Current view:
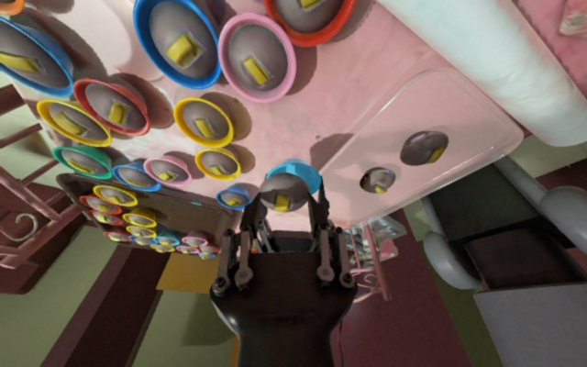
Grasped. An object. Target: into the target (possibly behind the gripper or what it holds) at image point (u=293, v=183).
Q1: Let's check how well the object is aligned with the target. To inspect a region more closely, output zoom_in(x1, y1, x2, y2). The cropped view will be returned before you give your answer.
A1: zoom_in(230, 100, 360, 230)
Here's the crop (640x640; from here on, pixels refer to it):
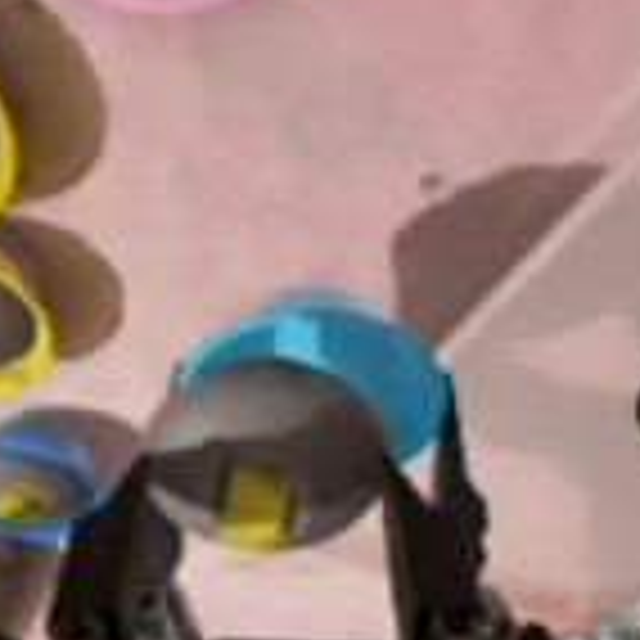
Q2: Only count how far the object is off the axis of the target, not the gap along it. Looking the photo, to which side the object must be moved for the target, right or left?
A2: Right
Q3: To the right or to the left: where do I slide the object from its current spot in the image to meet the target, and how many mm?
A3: To the right, 12.0 mm
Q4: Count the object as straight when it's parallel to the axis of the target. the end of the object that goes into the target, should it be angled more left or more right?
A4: right
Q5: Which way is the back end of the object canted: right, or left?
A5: It's canted right.
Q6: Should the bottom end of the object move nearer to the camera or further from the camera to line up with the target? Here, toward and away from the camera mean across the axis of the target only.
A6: Further
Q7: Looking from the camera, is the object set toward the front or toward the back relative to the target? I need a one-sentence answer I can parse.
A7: It is set toward the front.
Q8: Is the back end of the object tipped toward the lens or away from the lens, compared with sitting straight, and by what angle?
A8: Toward the lens, 12.7°
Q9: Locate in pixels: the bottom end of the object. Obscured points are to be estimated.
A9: [267, 417]
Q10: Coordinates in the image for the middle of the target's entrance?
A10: [311, 409]
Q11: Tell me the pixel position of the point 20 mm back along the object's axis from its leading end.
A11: [267, 468]
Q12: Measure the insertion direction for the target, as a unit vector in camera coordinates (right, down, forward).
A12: [0.03, -0.78, 0.62]
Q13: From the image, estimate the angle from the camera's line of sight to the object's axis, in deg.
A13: 39.4°
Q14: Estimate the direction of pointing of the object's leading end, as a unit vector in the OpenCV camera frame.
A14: [-0.04, -0.63, 0.78]
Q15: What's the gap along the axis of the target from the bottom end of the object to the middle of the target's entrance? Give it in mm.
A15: 9.3 mm
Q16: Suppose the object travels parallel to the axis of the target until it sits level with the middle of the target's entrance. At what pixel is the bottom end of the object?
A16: [269, 390]
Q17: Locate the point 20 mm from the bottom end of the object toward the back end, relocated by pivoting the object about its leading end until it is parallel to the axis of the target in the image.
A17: [262, 479]
